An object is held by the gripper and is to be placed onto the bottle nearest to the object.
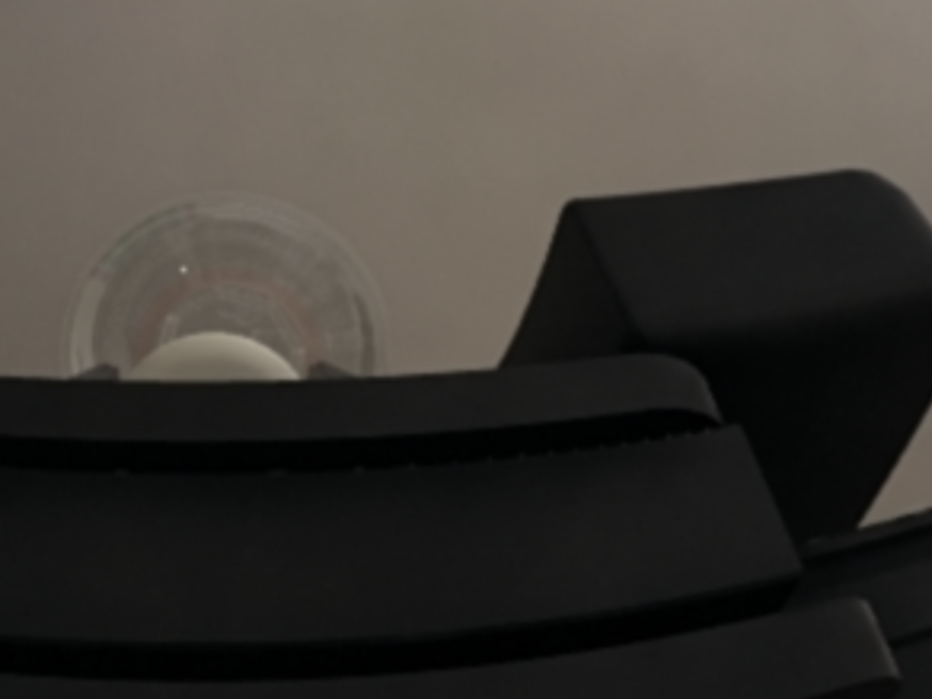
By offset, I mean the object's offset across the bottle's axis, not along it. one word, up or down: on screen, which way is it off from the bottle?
down
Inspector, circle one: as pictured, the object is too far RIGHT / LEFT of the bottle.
Left
